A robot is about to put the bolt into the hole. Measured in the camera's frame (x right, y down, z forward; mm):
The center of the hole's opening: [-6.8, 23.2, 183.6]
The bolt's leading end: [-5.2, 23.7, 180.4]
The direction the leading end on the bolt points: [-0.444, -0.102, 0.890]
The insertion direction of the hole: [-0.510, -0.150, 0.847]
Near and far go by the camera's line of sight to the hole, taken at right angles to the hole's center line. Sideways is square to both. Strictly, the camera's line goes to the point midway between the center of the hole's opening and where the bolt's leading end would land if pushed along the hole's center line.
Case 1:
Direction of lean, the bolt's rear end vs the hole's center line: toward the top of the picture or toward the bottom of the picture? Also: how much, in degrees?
0°

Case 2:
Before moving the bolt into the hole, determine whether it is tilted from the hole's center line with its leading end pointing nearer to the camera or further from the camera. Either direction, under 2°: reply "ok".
Further

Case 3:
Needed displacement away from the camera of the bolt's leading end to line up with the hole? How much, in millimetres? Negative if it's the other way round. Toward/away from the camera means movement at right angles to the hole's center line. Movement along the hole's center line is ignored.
+0.3
